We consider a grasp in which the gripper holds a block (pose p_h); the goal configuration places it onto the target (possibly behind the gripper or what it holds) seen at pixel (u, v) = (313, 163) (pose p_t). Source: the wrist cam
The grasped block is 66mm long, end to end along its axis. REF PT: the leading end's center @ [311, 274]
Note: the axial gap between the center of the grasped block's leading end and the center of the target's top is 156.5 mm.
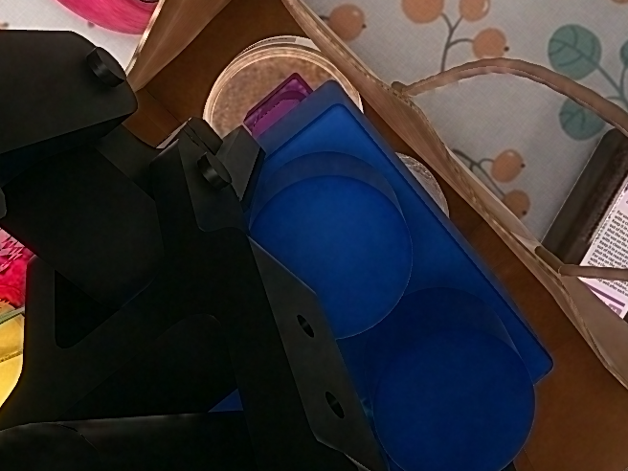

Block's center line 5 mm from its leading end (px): [311, 283]
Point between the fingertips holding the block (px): [327, 313]
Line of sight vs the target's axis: 14°
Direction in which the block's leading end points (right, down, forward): [-0.07, -0.08, 0.99]
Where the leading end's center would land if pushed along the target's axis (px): [314, 127]
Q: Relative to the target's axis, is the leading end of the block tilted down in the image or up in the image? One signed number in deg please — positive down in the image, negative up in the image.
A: 2
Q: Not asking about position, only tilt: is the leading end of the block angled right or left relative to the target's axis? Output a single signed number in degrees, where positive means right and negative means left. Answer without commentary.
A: -1
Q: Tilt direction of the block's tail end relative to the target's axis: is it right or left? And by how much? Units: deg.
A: Right, 1°
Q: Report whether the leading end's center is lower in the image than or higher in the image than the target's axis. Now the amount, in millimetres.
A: Higher, 15.2 mm
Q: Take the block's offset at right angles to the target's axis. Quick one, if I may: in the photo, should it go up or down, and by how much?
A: Down, 15.2 mm
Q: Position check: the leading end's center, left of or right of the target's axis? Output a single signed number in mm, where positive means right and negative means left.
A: 0.4
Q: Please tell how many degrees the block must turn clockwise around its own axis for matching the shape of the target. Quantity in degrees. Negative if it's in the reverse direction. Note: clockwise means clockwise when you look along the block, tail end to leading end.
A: -1
